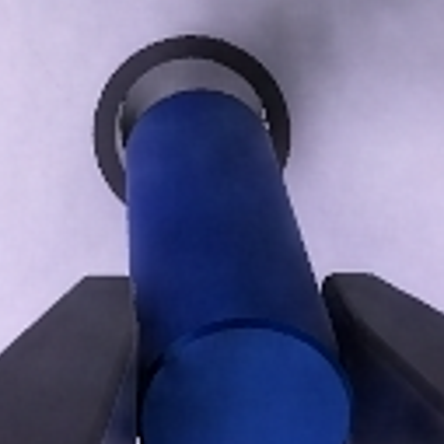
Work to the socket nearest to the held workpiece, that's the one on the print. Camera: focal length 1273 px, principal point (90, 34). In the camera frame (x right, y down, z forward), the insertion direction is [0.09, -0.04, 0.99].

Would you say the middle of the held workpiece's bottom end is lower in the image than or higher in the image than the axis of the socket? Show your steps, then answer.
Leading end at (198, 156), socket at (191, 134)
Gap along the axis ≈ 3.7 mm
Pushed straight in, it lands at (198, 152)
Its miss has a component of 17.9 px down in the image
Scale that way ≈ 8.85 px/mm
Offset = 17.9 / 8.85 = 2.0 mm
Answer: Lower

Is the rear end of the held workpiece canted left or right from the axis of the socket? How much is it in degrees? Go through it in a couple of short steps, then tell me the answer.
Leading end at (198, 156)
30 mm back along its center line: (222, 290)
If it were straight, that would be at (195, 205)
The difference has a component of 26.7 px right
At about 11.59 px/mm, that's 26.7 / 11.59 = 2.3 mm
Its rear end leans asin(2.3 / 30) = 4° that way, so its leading end points left
Answer: 4° right

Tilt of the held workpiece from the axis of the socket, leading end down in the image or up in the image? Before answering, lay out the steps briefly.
Leading end at (198, 156)
30 mm back along its center line: (222, 290)
If it were straight, that would be at (195, 205)
The difference has a component of 87.8 px down in the image
At about 11.44 px/mm, that's 87.8 / 11.44 = 7.7 mm
Its rear end leans asin(7.7 / 30) = 15° that way, so its leading end points up in the image
Answer: Up

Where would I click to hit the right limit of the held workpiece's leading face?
(272, 155)

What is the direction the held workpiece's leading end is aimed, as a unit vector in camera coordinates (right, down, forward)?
[0.01, -0.30, 0.95]

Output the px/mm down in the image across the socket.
8.8

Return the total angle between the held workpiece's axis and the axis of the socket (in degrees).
15
